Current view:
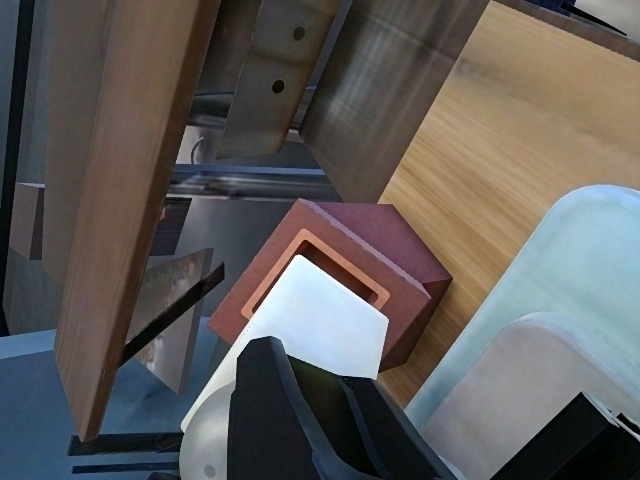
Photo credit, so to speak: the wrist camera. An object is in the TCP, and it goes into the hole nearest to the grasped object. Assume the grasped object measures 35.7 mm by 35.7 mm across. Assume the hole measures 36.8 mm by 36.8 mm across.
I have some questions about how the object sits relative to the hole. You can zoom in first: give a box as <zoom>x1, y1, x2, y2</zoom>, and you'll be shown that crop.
<zoom>200, 200, 440, 440</zoom>
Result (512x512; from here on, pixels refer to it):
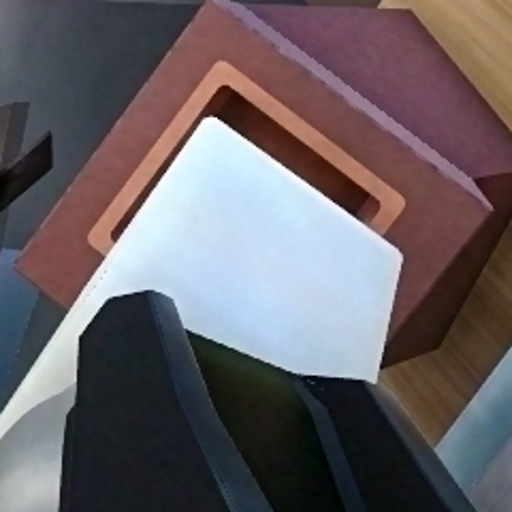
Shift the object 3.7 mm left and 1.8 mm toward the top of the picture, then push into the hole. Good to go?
Not yet. Swing the object's tail end 6.8° toward the top of the picture, pivoting on its leading end. Then make that move, and push it straight in.
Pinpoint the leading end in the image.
(241, 271)
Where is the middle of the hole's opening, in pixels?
(243, 221)
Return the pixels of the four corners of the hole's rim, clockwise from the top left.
(223, 81), (384, 204), (263, 360), (106, 237)
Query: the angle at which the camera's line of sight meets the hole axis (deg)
12.9
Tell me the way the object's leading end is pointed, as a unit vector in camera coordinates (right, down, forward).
[0.14, -0.16, 0.98]
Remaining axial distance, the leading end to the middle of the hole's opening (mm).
Hard to tell from nearly end-on: about 27 to 46 mm. A look from the side would help.
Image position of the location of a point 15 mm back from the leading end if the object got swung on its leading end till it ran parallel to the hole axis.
(226, 296)
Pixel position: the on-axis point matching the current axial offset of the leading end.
(216, 258)
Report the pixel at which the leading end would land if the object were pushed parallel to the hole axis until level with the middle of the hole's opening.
(263, 231)
